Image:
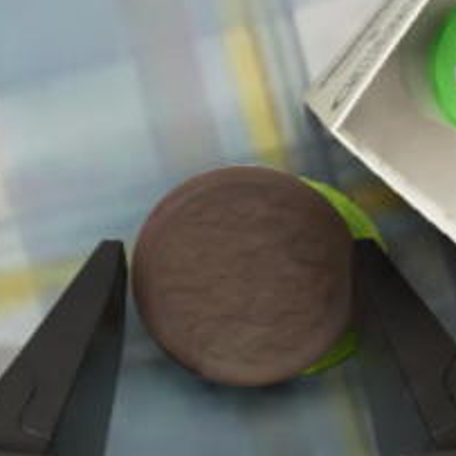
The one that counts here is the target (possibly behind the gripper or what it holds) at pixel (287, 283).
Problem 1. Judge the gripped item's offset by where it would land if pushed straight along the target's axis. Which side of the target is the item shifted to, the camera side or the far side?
The camera side, 4.8 mm.
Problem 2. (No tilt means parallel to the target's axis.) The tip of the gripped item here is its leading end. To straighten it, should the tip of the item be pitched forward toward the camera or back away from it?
The tip should be pitched forward toward the camera.
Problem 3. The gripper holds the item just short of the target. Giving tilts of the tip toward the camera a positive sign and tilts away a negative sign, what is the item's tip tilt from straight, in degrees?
-8°
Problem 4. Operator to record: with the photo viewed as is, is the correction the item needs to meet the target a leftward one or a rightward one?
Rightward
